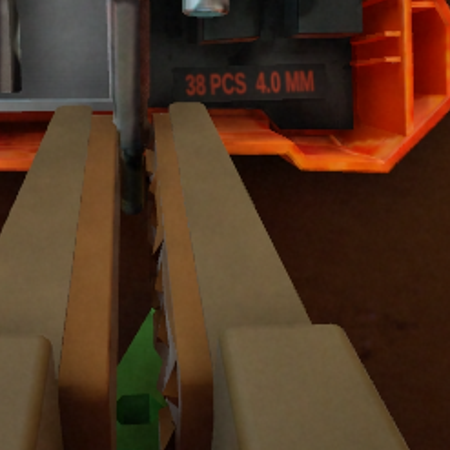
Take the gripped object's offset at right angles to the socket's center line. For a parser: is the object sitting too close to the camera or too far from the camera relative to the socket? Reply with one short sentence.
It is too far from the camera.
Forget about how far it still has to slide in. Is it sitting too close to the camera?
No
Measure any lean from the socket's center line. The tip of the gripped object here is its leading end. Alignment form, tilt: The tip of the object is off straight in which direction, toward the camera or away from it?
The tip is off straight by 26° away from the camera.
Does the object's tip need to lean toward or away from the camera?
It needs to lean toward the camera.
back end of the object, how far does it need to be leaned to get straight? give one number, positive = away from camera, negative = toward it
+26°
